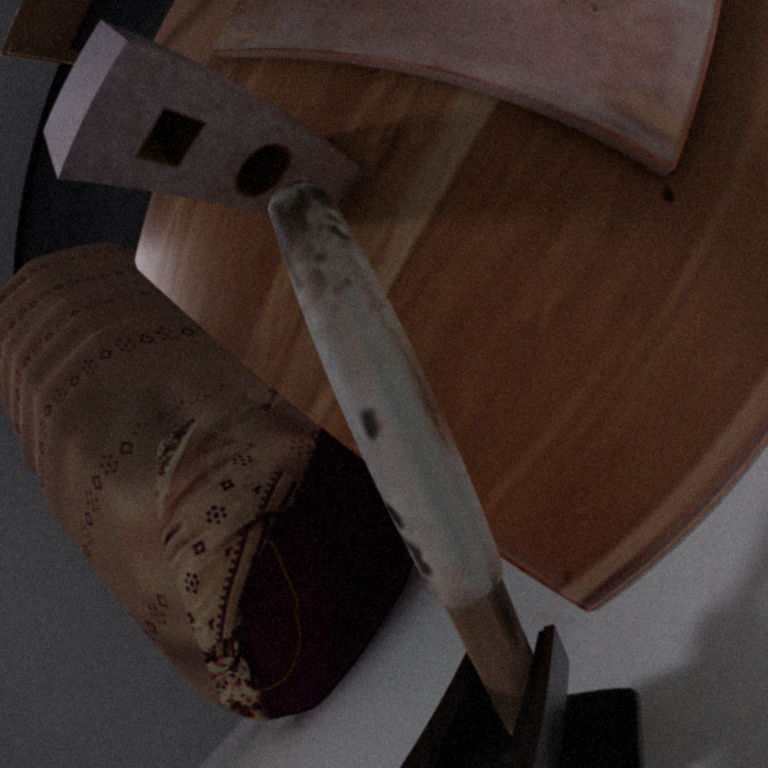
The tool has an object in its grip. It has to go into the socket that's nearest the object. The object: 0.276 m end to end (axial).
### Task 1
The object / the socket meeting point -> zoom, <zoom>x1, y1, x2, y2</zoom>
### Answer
<zoom>180, 30, 520, 370</zoom>
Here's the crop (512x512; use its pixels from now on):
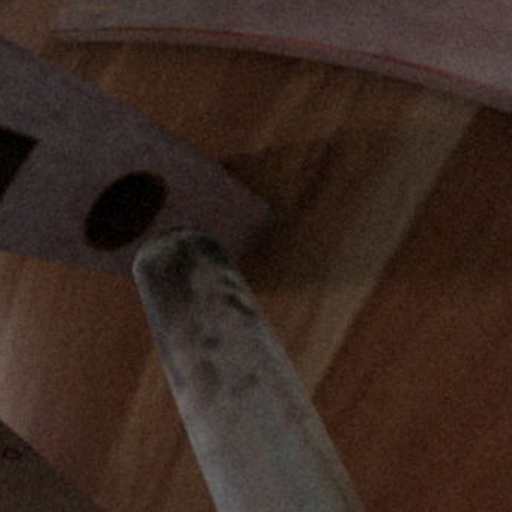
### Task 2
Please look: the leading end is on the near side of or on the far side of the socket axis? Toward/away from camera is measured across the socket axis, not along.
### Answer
near side
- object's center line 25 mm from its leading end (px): [207, 323]
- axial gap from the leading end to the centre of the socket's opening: 29.6 mm
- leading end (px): [174, 249]
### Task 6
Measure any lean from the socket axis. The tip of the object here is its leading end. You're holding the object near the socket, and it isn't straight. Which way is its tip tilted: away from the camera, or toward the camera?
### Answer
away
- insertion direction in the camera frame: [-0.65, -0.75, 0.08]
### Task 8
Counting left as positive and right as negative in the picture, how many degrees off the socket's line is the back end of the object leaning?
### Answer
15°
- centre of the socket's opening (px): [125, 212]
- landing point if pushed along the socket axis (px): [115, 192]
